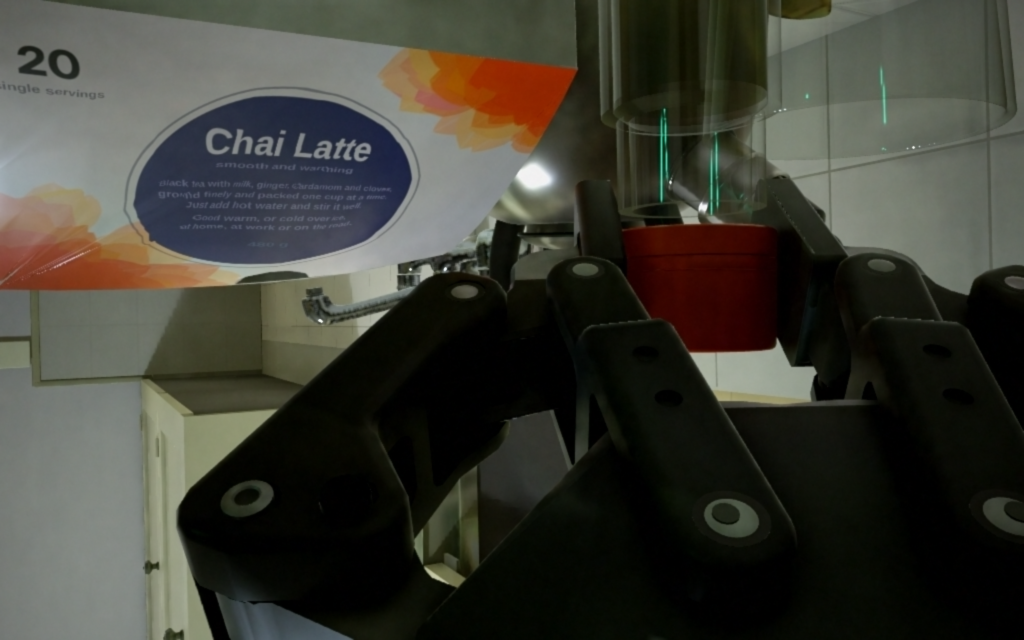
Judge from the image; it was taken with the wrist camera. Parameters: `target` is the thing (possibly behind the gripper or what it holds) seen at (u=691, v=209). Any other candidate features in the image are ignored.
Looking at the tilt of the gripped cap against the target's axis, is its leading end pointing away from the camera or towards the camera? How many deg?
0 degrees
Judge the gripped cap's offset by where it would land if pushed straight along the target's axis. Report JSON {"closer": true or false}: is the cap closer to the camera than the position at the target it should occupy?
{"closer": false}
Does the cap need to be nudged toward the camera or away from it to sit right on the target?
Toward it
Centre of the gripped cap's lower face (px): [690, 232]
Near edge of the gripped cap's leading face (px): [690, 223]
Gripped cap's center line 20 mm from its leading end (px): [691, 336]
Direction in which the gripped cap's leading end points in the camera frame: [-0.01, -1.00, -0.01]
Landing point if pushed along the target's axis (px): [690, 216]
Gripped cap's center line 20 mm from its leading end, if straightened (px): [692, 336]
